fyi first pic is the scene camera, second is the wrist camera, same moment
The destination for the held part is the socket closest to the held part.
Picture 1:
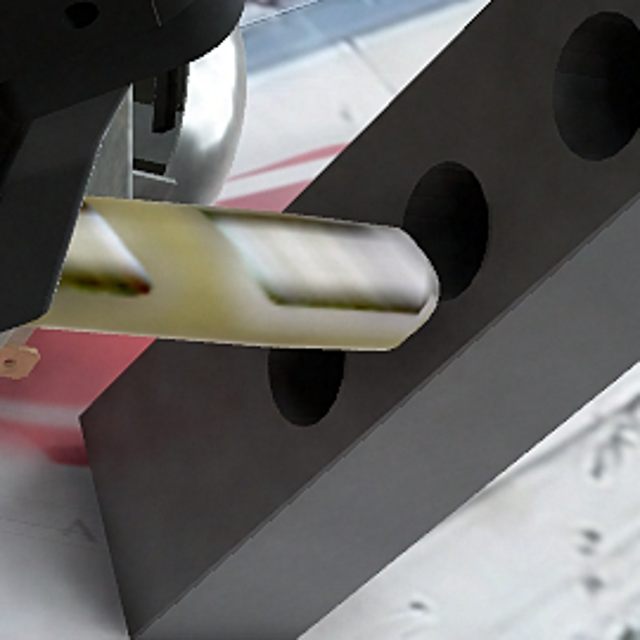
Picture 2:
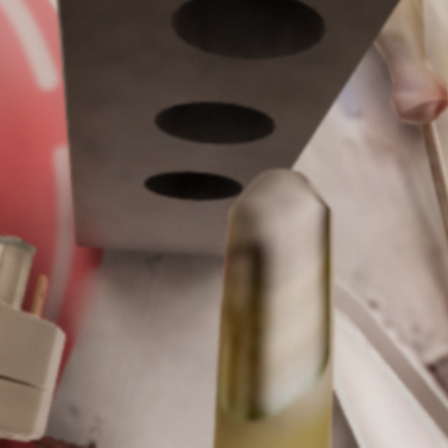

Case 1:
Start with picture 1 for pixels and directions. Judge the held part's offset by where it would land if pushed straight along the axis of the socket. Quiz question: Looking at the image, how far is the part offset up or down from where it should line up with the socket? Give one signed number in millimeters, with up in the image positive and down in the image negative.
-7 mm
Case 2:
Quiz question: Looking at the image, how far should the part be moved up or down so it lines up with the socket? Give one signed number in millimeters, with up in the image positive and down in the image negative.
+7 mm
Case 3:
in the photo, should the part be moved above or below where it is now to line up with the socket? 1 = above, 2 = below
1
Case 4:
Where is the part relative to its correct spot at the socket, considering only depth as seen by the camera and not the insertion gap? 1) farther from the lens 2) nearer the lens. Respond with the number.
2
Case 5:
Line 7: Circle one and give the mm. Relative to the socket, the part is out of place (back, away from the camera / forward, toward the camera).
Forward, toward the camera, 6 mm
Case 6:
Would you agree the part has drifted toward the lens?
Yes
